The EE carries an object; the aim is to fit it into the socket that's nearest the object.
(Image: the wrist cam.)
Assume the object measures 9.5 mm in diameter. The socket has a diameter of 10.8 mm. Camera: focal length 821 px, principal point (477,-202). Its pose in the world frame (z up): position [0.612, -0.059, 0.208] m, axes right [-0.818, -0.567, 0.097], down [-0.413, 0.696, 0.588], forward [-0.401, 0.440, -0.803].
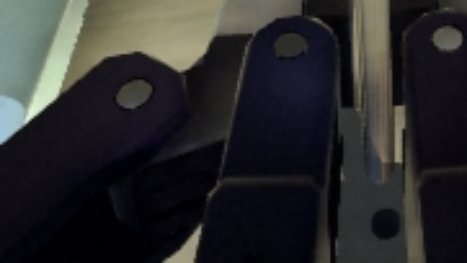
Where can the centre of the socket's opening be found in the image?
(386,223)

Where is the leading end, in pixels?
(379,169)

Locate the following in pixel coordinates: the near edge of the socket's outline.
(386,239)

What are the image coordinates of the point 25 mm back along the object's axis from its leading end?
(379,144)

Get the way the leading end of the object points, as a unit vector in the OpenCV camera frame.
[-0.08, 0.64, 0.76]

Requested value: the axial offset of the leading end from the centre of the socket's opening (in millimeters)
28.4

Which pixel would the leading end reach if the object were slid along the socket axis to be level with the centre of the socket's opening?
(381,213)

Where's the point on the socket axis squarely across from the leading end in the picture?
(385,179)

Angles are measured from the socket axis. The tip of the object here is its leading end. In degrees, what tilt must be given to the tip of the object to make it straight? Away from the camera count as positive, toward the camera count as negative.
-14°

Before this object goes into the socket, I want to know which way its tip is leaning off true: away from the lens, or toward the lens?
Away from the lens

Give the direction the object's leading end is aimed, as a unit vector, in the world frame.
[-0.50, 0.83, -0.24]

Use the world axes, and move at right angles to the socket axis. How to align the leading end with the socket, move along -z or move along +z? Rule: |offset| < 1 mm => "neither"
+z

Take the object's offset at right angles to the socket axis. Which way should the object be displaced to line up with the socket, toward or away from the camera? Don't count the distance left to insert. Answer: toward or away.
toward

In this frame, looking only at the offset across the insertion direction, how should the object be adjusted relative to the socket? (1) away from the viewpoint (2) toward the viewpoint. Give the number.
2

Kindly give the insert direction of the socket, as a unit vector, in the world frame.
[-0.52, 0.85, 0.00]

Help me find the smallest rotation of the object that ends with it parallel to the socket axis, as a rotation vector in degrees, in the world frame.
[12, 7, 0]
